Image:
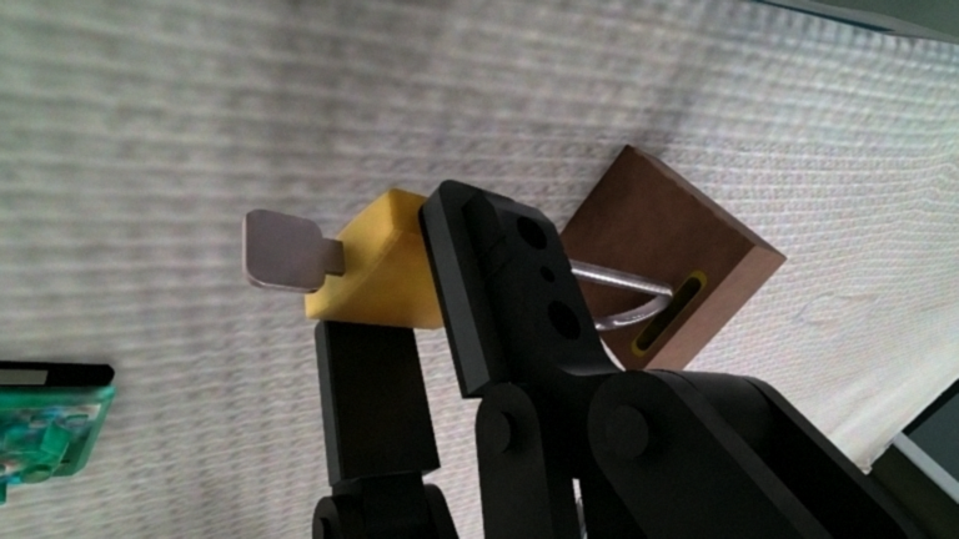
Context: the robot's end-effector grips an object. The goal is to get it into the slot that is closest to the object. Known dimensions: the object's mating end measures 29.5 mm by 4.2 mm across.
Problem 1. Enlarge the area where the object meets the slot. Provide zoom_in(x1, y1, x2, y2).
zoom_in(300, 20, 770, 490)
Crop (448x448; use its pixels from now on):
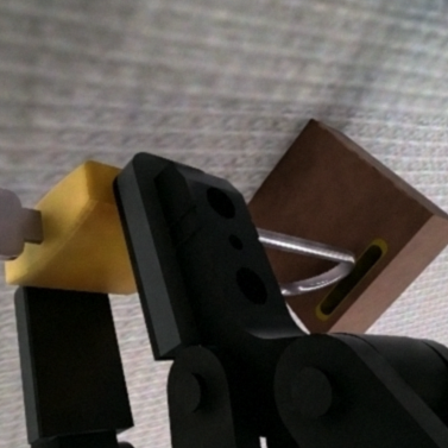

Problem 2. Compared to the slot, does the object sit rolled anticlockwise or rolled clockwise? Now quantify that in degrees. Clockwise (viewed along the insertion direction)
23° clockwise

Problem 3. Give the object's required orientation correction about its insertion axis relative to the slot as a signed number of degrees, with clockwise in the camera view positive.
-23°

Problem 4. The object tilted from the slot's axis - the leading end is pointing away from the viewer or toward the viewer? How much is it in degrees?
1° away

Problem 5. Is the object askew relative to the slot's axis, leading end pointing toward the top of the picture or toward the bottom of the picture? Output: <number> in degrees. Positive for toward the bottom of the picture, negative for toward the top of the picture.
-1

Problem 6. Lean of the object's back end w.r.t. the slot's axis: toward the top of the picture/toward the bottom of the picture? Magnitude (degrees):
1° down

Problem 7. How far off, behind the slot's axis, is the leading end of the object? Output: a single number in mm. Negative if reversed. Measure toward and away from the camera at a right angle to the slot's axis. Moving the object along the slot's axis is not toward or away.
-0.1

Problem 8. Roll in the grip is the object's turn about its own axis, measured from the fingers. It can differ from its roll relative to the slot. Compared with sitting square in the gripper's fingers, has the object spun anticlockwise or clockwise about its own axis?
Clockwise

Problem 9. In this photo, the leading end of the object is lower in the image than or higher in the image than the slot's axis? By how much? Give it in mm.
0.1 mm higher
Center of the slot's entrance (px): x=349, y=281
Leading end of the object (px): x=334, y=277
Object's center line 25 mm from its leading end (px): x=287, y=269
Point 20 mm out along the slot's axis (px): x=314, y=274
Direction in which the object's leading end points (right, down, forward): [0.76, 0.15, 0.63]
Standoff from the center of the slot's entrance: 9.1 mm
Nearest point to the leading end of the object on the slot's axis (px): x=334, y=278
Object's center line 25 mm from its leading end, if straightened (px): x=286, y=268
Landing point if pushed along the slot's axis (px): x=350, y=280
